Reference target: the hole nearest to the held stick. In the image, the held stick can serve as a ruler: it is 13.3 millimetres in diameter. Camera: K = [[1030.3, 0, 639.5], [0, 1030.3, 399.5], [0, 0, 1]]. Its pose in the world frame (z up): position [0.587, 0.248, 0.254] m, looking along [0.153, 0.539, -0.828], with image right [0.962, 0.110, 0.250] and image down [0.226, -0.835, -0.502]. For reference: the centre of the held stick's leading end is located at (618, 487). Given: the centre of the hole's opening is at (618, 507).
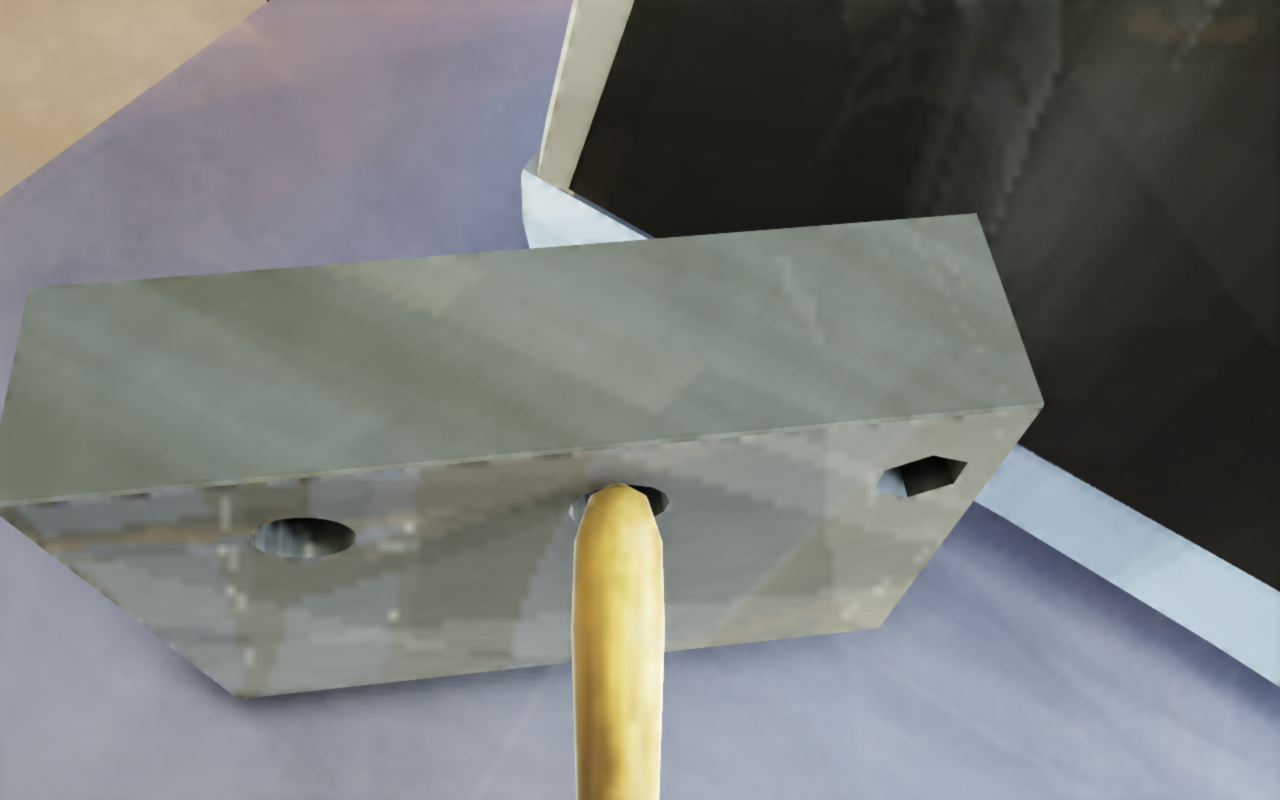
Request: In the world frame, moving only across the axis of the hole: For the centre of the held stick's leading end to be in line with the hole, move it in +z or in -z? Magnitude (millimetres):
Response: -z, 9.8 mm
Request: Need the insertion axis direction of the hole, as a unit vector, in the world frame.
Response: [-0.23, 0.97, 0.00]
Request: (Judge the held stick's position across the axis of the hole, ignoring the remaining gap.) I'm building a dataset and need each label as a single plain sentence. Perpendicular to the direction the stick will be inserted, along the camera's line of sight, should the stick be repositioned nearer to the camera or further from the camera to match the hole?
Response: It should be repositioned further from the camera.
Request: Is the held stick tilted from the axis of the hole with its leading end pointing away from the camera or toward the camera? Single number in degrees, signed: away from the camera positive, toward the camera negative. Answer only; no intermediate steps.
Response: 1
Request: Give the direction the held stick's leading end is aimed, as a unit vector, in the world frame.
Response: [-0.13, 0.99, 0.01]
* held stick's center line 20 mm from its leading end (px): (618, 614)
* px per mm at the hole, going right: 6.2
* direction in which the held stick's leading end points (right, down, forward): [-0.01, -0.86, 0.50]
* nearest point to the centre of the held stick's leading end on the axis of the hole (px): (619, 513)
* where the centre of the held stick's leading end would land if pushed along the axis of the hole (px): (617, 480)
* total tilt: 6°
